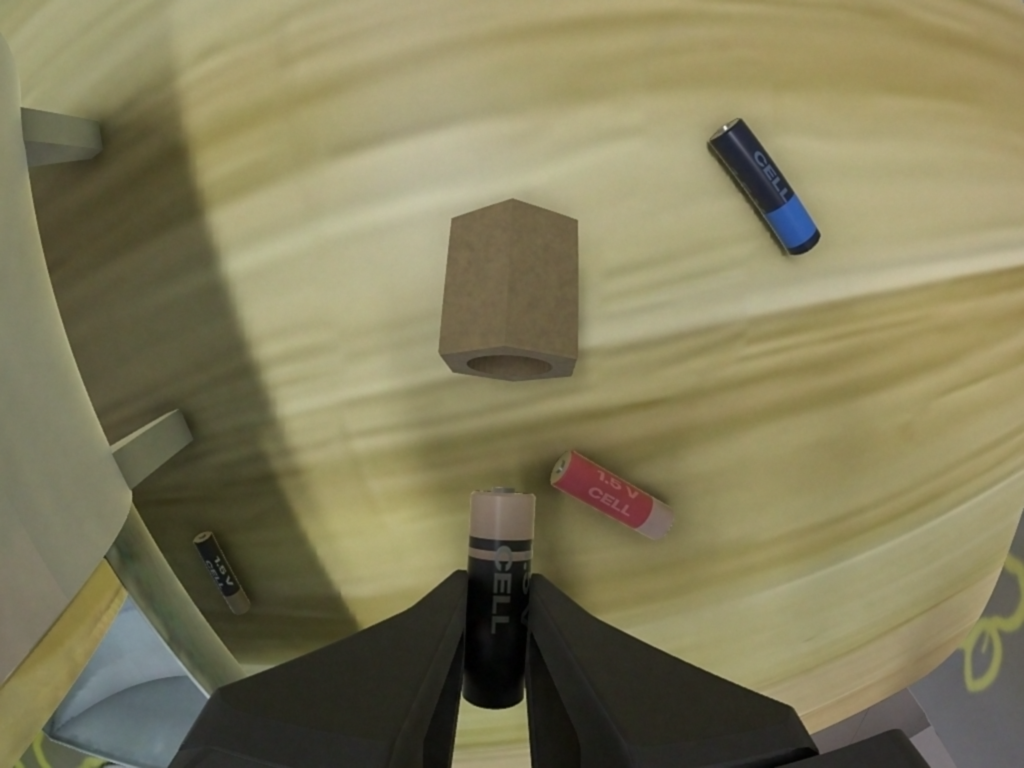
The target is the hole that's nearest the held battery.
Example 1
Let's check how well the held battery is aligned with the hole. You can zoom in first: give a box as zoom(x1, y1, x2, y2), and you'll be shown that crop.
zoom(330, 258, 840, 768)
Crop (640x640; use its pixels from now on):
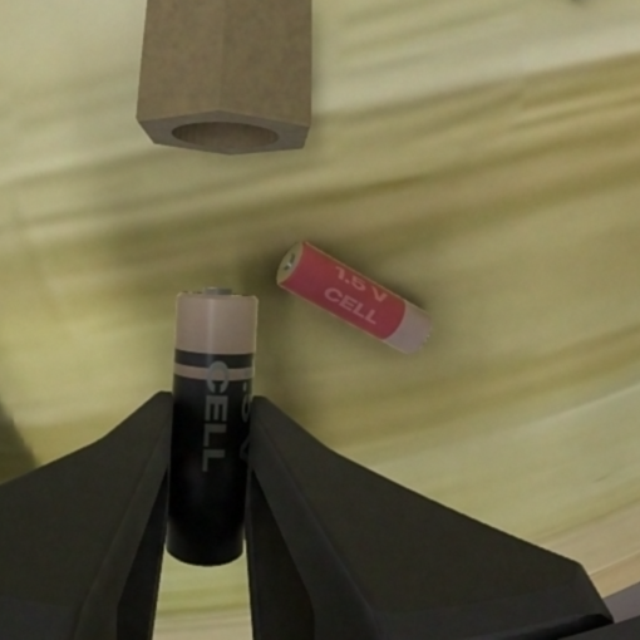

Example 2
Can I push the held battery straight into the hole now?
Yes. It's lined up and straight, so push it straight in.

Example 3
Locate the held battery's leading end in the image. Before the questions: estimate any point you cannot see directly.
[217, 288]

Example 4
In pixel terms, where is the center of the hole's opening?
[225, 136]

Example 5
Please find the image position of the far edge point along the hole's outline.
[224, 147]

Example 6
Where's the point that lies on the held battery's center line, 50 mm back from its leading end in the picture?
[204, 549]

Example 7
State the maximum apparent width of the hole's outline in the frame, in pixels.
108 px

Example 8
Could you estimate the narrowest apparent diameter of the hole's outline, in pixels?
26 px

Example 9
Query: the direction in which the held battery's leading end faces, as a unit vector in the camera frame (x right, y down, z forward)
[0.05, -0.98, 0.20]

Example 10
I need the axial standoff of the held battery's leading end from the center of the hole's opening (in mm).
27.6 mm

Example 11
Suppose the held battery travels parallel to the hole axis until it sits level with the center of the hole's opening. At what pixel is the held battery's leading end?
[225, 136]
